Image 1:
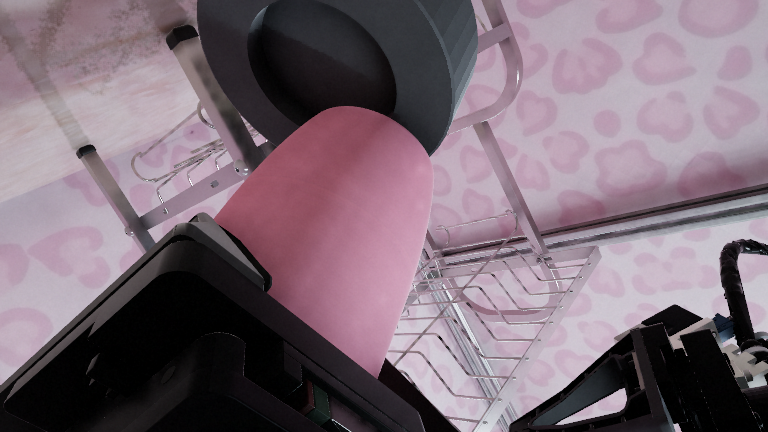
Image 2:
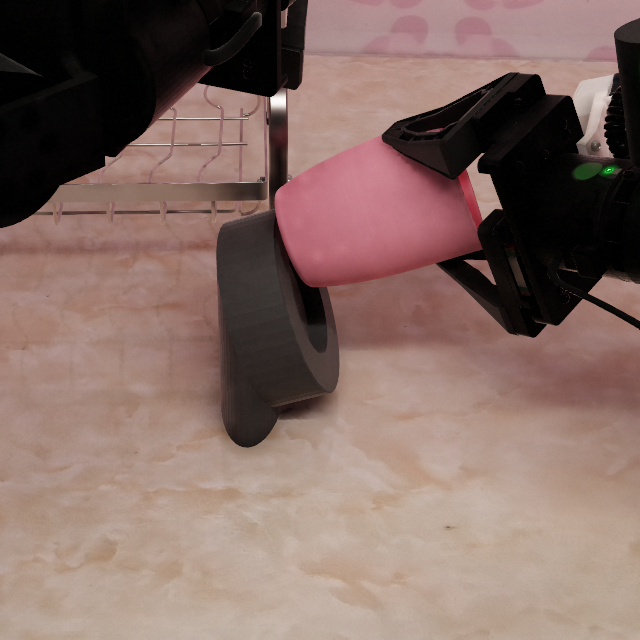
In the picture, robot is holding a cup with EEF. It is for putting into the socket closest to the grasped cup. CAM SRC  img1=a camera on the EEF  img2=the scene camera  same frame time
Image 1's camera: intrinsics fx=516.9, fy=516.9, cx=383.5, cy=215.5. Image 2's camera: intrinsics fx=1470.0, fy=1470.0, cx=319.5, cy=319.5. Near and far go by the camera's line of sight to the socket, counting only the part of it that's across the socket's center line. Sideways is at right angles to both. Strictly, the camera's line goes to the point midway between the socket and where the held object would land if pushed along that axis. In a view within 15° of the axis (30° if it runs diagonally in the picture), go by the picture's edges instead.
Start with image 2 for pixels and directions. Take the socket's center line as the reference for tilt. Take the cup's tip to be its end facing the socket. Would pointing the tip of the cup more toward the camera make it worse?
Yes
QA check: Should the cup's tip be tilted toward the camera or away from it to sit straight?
The tip should be tilted 2° away from the camera.
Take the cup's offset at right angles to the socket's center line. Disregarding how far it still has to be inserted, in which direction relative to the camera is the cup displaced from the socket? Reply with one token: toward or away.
toward
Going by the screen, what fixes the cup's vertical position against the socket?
Bring it lower
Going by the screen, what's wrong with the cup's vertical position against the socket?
It's high
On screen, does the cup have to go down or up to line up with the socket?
Down
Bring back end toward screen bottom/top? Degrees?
Toward screen bottom, 4°
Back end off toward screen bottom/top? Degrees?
Toward screen top, 4°
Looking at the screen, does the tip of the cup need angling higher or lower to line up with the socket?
Higher
